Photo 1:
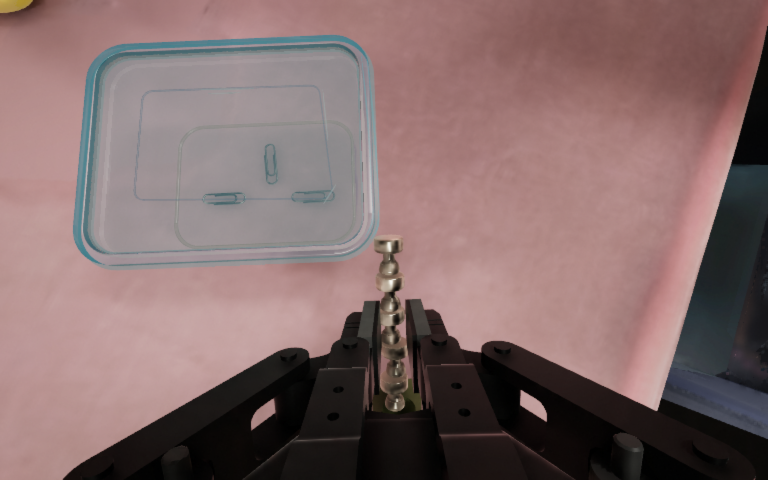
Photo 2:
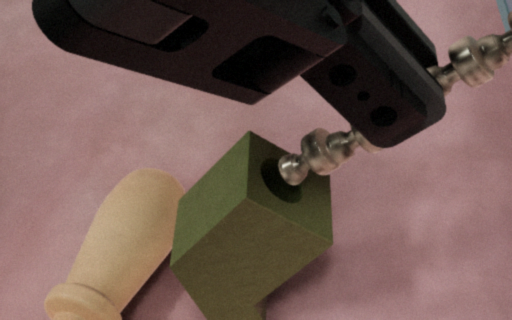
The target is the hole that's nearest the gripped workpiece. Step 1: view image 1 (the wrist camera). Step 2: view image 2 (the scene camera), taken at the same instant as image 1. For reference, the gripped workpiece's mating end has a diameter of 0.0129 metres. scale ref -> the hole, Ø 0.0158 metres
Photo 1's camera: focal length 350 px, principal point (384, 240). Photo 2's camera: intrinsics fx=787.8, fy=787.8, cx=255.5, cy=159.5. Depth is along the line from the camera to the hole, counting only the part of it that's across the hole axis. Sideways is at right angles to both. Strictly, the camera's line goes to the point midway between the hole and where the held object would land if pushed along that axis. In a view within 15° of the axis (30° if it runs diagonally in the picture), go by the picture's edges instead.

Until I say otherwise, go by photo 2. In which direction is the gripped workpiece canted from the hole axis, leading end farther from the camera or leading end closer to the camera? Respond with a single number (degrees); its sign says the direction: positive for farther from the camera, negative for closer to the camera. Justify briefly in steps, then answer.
If it were straight, the gripped workpiece would be seen about 56° from end-on
It's seen about 62° from end-on
Its tail end leans 62 - 56 = 6° farther from the camera, so its leading end points closer to the camera
=> -6

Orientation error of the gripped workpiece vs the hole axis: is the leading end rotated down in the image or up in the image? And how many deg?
10 degrees up
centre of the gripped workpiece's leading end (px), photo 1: (395, 406)
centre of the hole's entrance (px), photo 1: (398, 409)
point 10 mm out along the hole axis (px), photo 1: (398, 393)
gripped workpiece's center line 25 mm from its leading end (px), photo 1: (393, 358)
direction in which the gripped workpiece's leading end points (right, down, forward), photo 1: [0.04, 0.98, 0.19]
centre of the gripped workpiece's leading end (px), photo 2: (285, 173)
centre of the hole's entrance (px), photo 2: (282, 180)
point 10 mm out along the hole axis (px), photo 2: (303, 161)
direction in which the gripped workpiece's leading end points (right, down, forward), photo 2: [-0.74, 0.46, 0.49]
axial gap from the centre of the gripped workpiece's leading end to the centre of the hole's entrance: 1.5 mm
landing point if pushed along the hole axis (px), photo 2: (282, 176)
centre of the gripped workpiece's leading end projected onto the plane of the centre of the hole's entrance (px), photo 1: (395, 409)

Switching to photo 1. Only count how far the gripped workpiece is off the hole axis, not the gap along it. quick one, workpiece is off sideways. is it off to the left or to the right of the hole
to the left

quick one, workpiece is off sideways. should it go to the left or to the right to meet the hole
to the right
